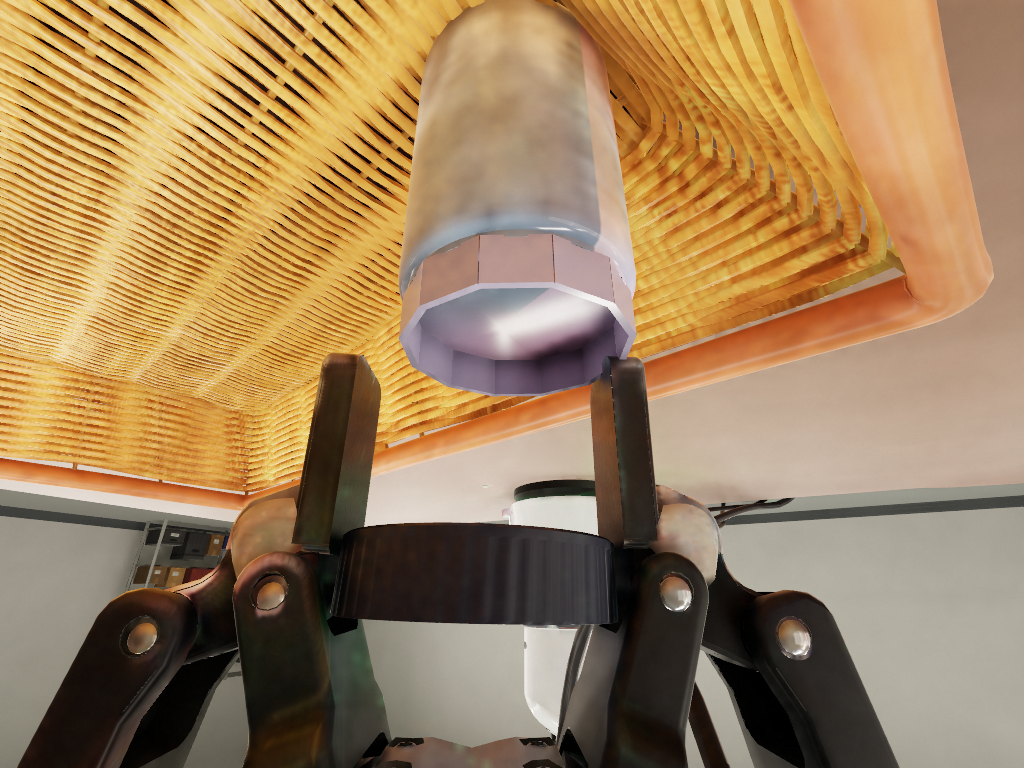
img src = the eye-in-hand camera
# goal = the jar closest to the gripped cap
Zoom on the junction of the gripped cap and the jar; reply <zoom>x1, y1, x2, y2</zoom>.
<zoom>200, 190, 710, 700</zoom>
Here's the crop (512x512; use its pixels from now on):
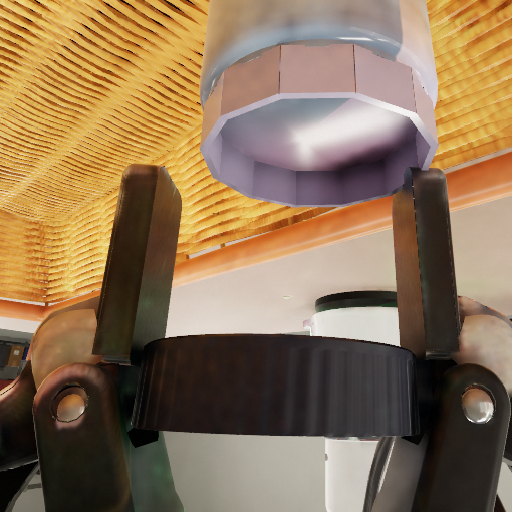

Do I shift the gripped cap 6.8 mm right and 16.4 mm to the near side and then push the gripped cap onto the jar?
Yes. It's already straight, so go ahead.

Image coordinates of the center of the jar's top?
(318, 162)

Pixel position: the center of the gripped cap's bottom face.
(281, 352)

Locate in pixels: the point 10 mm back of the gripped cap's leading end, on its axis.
(278, 408)

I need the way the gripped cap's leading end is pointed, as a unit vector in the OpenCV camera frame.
[0.02, -0.91, 0.42]

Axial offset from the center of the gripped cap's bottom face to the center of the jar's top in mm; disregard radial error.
33.9 mm

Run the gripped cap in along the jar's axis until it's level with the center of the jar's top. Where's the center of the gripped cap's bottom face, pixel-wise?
(285, 196)
